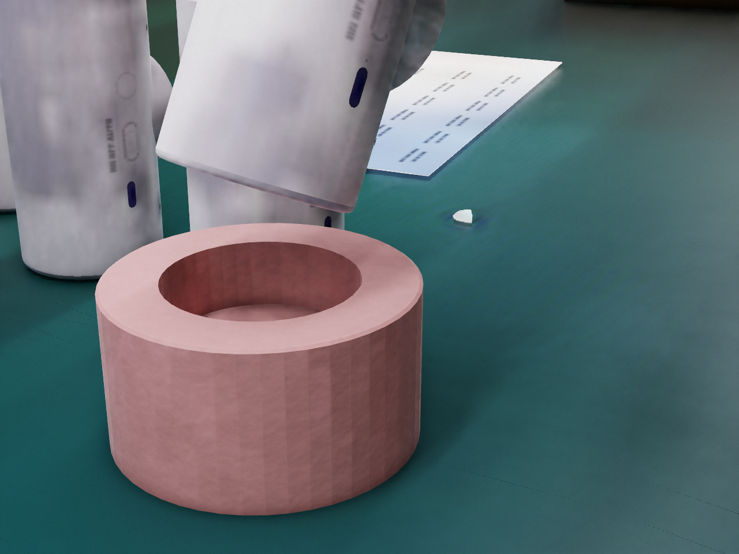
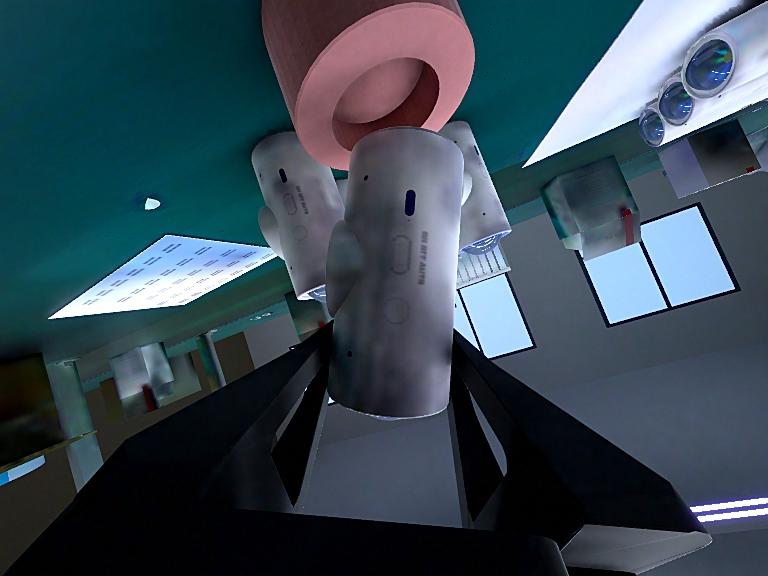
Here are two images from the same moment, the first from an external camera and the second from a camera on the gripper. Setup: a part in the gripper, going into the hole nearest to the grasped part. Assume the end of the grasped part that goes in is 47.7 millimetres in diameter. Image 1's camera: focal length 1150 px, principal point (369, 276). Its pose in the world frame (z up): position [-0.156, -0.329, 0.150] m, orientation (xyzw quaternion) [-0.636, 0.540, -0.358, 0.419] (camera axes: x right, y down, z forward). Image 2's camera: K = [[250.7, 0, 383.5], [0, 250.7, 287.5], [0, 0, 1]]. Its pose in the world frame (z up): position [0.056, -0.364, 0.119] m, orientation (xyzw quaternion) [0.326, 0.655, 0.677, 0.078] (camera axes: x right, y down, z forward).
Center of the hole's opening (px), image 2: (385, 115)
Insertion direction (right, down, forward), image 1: [0.00, 0.92, 0.39]
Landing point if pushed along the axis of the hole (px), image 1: (257, 278)

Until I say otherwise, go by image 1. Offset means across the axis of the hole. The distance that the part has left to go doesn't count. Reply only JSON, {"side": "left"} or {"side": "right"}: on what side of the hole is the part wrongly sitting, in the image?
{"side": "left"}

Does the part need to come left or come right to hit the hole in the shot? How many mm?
Right, 0.7 mm
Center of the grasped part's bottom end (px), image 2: (406, 164)
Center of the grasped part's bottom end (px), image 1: (254, 185)

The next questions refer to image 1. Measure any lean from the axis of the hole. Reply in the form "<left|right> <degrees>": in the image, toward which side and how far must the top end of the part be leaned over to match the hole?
left 18
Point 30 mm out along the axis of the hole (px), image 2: (409, 177)
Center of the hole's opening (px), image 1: (260, 278)
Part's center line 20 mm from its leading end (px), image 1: (278, 102)
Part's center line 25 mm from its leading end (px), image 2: (401, 220)
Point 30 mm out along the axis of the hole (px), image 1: (256, 158)
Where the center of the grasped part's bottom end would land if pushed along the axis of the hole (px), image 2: (387, 115)

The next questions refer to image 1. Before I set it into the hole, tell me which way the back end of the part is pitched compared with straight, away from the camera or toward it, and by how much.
Away from the camera by 17°

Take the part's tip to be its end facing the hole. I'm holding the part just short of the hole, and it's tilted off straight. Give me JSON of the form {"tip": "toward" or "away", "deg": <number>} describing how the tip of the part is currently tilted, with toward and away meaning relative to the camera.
{"tip": "toward", "deg": 17}

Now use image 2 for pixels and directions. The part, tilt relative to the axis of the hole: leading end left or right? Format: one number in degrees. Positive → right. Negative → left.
24
